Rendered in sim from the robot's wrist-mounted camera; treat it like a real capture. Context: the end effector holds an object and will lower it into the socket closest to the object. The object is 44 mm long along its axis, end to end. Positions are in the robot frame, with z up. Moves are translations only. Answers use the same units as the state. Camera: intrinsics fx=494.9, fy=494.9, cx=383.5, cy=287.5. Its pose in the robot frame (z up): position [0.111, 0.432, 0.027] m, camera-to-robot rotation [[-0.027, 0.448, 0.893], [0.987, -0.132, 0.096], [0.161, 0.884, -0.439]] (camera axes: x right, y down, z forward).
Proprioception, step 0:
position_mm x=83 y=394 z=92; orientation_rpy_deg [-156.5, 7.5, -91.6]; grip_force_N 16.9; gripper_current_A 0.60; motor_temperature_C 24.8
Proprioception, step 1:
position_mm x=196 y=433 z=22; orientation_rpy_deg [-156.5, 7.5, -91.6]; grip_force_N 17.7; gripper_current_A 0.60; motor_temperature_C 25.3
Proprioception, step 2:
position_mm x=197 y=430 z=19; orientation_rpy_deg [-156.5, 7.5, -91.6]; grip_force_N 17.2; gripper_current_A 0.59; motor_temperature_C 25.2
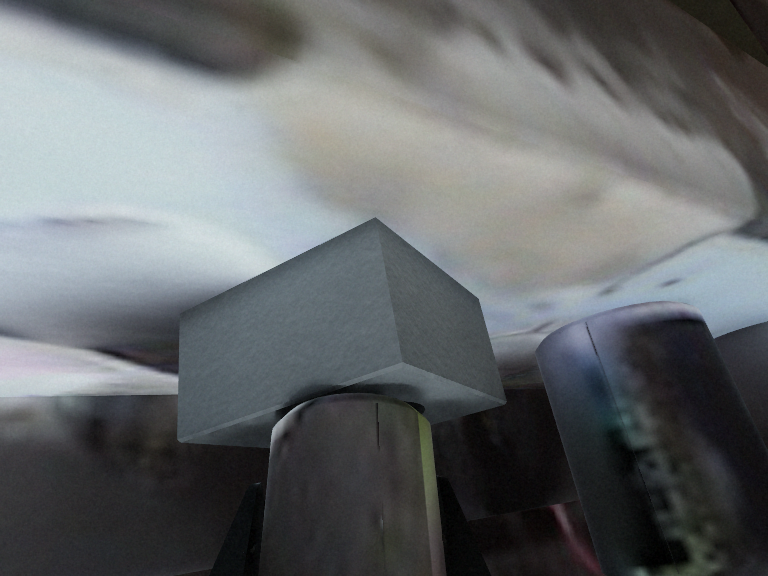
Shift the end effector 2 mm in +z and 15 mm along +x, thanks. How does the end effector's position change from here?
x=15 y=0 z=2
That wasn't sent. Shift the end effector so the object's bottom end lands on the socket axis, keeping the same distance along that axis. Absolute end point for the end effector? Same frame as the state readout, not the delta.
x=214 y=429 z=19
